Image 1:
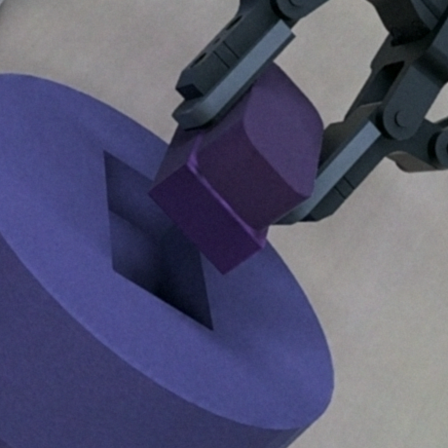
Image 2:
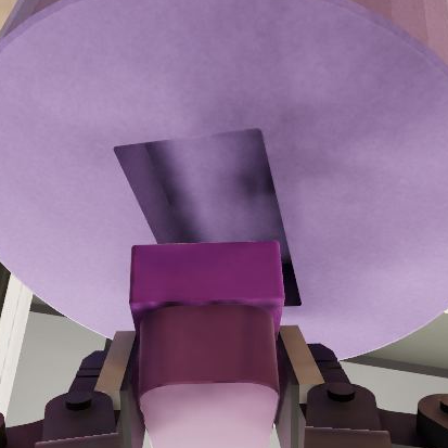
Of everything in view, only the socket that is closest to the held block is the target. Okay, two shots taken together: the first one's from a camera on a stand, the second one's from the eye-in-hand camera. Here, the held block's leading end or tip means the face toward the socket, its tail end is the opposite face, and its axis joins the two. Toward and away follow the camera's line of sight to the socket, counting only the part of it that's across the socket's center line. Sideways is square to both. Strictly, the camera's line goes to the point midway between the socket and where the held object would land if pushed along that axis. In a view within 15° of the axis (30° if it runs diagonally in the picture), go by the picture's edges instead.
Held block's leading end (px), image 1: (203, 185)
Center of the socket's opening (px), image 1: (155, 234)
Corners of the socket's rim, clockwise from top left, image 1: (103, 149), (191, 205), (214, 332), (111, 270)
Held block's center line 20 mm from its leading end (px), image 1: (254, 147)
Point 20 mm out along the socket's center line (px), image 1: (197, 188)
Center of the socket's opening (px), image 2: (217, 235)
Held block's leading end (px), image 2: (206, 313)
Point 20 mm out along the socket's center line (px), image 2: (208, 293)
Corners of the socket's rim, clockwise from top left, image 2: (111, 146), (260, 127), (302, 305), (188, 310)
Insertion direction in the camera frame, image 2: [0.14, -0.80, 0.59]
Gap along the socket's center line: 23.4 mm
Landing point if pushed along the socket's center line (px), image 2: (217, 244)
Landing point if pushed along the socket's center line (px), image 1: (153, 240)
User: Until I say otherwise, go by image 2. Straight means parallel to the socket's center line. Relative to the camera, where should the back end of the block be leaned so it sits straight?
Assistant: Toward the camera
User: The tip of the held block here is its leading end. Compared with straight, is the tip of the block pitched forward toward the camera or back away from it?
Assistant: The tip is pitched forward toward the camera.
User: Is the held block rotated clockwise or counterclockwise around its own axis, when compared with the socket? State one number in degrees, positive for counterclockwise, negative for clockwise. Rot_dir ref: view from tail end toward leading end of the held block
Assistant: -14
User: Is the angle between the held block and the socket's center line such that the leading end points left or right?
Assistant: Left
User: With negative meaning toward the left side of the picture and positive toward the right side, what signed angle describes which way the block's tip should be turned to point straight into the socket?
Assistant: +10°
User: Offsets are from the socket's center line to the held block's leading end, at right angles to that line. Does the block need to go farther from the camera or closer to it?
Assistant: Closer to the camera, by 3.8 mm.
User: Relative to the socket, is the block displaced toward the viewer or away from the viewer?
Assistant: Away from the viewer
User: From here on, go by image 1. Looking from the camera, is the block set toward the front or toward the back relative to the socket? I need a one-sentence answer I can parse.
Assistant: It is set toward the front.
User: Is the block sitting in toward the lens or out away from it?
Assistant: in
